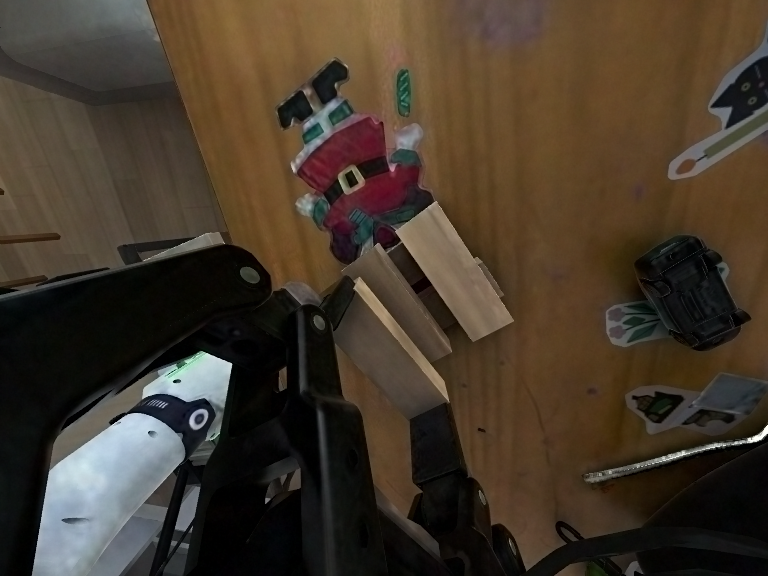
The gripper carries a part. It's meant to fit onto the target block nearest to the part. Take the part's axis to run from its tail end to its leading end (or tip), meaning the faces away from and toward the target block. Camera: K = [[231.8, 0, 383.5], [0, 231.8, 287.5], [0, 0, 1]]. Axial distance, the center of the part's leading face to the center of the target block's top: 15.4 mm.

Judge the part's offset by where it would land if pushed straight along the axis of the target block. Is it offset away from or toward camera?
Away

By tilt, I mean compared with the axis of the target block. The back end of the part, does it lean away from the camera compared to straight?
Yes

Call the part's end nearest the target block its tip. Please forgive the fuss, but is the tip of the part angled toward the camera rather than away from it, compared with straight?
Yes
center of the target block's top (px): x=397, y=312
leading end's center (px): x=386, y=344
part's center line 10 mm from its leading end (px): x=385, y=356
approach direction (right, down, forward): [0.14, -0.31, 0.94]
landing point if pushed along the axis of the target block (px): x=389, y=330
